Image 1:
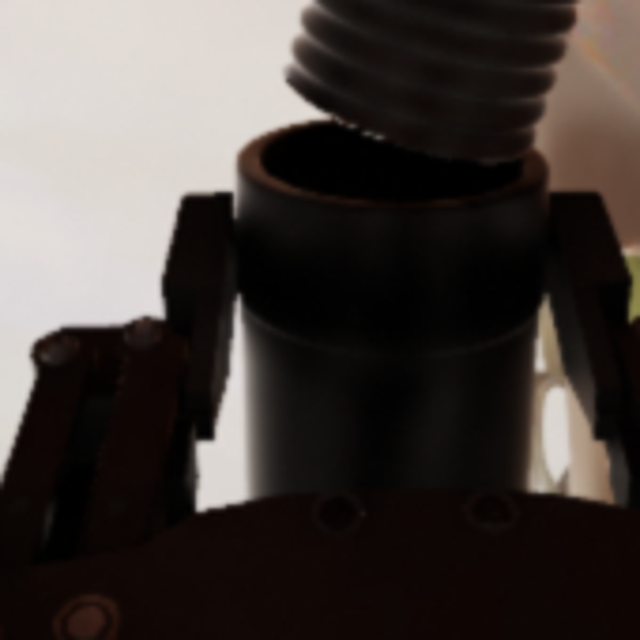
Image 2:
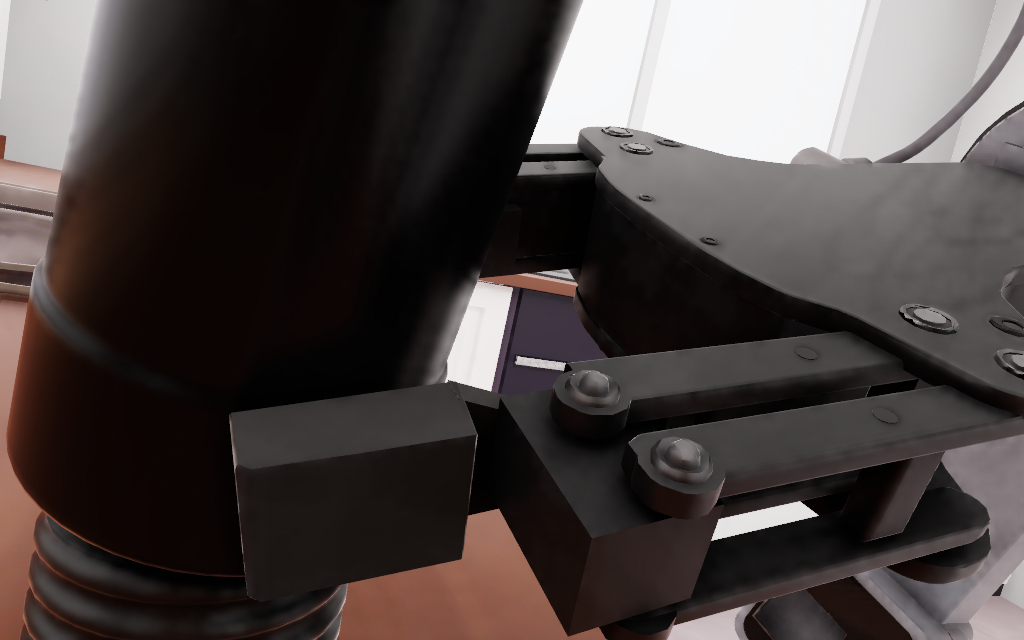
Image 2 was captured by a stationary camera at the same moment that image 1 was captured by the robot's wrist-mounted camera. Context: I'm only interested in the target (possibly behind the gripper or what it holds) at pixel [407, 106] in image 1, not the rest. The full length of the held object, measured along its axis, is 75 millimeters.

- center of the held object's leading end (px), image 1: [391, 156]
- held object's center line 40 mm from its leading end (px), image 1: [387, 425]
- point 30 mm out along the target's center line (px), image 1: [345, 299]
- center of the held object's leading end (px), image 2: [225, 443]
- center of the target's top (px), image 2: [214, 502]
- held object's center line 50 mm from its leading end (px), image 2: [349, 22]
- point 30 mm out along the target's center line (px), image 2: [254, 259]
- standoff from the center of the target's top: 8 mm
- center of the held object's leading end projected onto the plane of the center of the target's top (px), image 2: [215, 502]
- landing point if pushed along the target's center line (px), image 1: [407, 106]
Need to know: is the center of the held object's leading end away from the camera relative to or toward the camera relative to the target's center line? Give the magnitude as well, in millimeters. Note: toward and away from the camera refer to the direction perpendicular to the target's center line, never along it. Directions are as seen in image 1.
0 mm
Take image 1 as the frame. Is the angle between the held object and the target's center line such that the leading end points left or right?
left
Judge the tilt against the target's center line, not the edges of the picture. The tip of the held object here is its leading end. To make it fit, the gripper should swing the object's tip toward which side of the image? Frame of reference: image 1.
Right
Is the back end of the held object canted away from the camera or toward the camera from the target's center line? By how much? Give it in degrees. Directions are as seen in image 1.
0°
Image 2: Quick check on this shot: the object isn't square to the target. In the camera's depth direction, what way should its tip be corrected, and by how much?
Toward the camera, 15°
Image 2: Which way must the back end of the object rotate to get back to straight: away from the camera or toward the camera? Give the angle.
Away from the camera, 15°
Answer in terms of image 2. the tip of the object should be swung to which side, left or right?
right
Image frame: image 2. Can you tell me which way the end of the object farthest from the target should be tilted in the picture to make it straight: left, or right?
Left
